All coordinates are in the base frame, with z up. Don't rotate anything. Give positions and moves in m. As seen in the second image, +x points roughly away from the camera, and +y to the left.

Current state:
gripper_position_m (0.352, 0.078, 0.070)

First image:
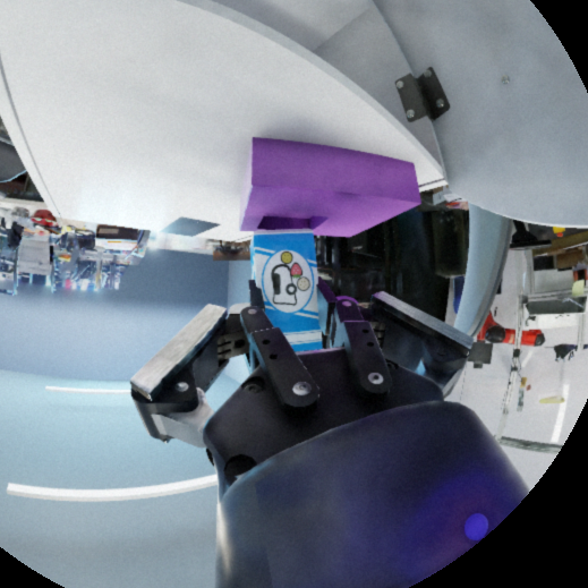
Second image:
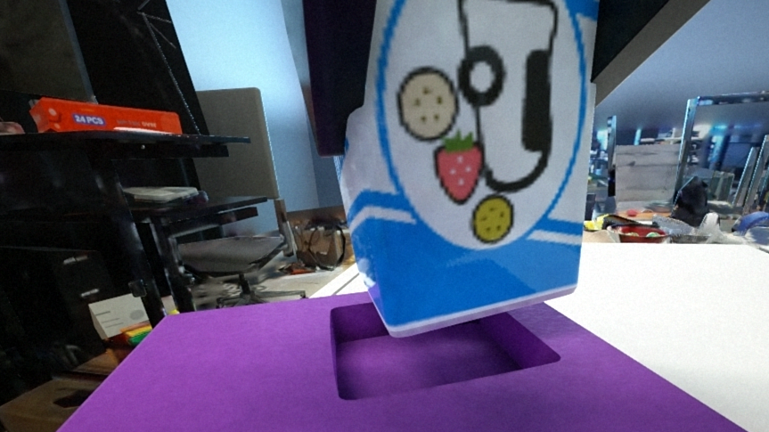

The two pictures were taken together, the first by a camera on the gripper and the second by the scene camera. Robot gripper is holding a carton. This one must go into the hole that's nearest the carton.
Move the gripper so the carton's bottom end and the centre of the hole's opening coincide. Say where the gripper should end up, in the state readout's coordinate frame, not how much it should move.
(0.346, 0.084, 0.061)
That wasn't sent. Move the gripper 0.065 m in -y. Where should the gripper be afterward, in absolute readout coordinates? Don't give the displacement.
(0.352, 0.013, 0.070)
